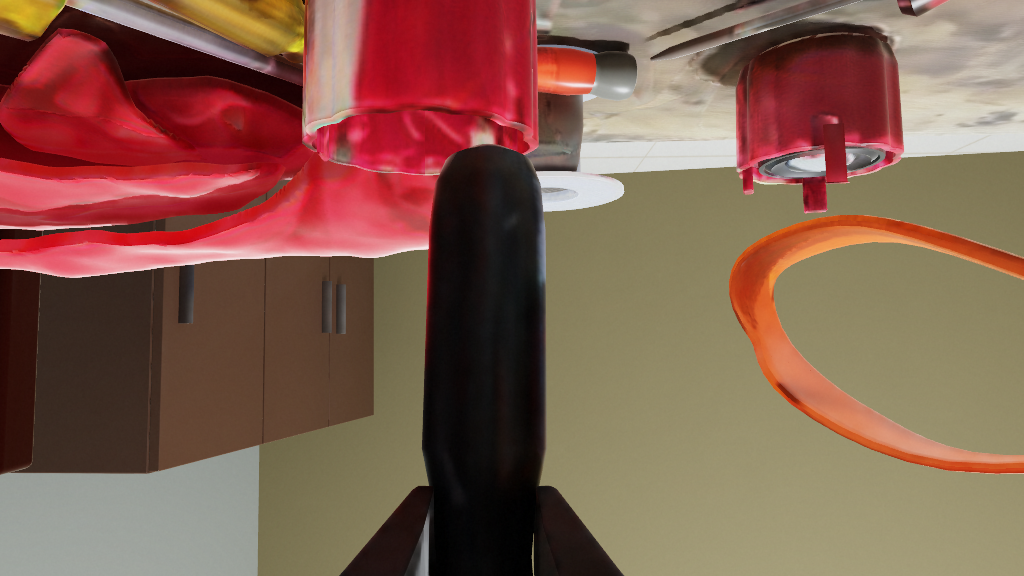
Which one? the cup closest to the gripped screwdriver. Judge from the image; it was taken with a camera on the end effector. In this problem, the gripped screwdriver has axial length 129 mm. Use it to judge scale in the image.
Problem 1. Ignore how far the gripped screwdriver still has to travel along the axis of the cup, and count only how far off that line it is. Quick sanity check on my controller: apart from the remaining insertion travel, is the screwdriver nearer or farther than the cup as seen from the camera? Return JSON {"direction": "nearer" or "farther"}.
{"direction": "nearer"}
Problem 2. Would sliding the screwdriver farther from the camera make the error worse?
No
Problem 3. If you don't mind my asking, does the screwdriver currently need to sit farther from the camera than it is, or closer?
farther
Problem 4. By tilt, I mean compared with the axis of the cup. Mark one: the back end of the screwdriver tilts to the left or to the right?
left
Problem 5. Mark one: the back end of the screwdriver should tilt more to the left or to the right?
right
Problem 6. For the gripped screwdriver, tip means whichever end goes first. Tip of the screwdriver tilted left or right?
Right
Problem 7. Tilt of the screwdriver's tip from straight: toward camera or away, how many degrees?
Away, 11°
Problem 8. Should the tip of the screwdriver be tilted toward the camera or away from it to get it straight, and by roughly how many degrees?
Toward the camera, 11°
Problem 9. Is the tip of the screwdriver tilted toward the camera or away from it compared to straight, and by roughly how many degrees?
Away from the camera, 11°
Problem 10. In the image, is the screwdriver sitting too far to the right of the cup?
Yes
